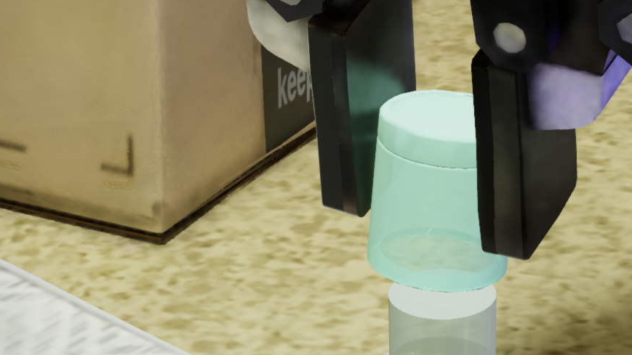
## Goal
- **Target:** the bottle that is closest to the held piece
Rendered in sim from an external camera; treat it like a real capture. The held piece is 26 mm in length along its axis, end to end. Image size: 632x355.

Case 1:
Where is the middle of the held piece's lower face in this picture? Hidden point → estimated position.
(436, 262)

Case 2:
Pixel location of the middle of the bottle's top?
(442, 293)

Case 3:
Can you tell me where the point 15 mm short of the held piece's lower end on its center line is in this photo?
(445, 176)

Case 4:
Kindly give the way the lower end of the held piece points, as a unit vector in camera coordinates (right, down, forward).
[-0.08, 0.92, 0.38]

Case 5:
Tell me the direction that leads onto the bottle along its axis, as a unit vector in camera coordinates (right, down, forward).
[0.02, 0.91, 0.42]

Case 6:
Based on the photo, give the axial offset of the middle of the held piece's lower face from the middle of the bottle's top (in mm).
6

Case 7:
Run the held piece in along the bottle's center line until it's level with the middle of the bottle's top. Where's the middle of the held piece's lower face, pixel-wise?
(437, 298)

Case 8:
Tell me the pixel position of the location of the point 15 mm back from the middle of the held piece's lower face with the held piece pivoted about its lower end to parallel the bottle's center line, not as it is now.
(435, 177)

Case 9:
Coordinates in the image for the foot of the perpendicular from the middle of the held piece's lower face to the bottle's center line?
(442, 258)

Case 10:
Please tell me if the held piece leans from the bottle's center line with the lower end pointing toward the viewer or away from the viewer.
Toward

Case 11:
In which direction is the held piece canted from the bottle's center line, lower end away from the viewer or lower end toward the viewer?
Toward

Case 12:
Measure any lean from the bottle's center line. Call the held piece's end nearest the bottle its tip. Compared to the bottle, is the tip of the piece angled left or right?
Left.

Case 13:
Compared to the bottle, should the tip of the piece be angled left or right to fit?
Right.

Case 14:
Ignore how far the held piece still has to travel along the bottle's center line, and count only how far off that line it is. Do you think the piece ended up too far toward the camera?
Yes

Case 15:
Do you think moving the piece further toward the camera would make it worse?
Yes

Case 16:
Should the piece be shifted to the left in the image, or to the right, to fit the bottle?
It should be shifted to the right.
